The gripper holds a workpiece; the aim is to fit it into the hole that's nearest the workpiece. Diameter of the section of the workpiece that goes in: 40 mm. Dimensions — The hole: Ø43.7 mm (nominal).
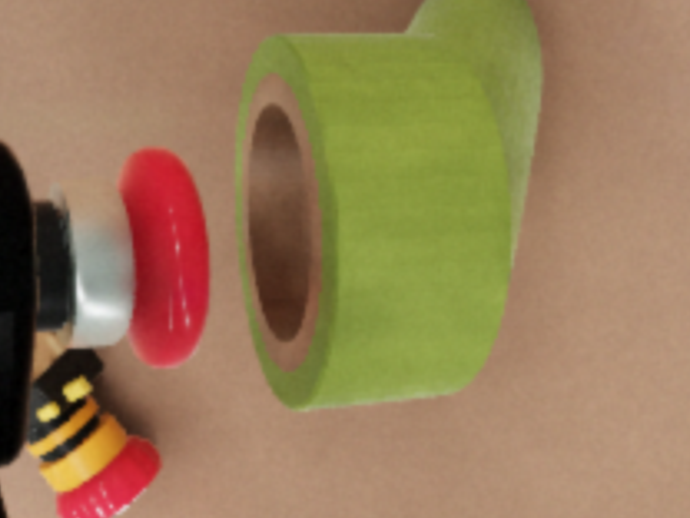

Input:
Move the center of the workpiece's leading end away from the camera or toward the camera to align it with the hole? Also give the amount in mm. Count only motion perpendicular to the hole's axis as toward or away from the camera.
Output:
Can't tell exactly from this view: probably between 5 mm toward and 6 mm away. I'd look again from closer, or from another side.
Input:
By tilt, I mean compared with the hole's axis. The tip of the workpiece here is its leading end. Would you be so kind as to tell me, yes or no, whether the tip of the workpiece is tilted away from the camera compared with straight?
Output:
Yes
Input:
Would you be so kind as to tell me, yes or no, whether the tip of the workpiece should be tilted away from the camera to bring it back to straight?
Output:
No
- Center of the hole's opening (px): (276, 223)
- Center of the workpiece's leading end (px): (182, 255)
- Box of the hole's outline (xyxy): [247, 103, 311, 343]
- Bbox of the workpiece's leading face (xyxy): [153, 152, 218, 358]
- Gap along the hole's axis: 17 mm
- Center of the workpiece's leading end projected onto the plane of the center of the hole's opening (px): (273, 250)
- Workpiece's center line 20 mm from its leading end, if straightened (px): (73, 262)
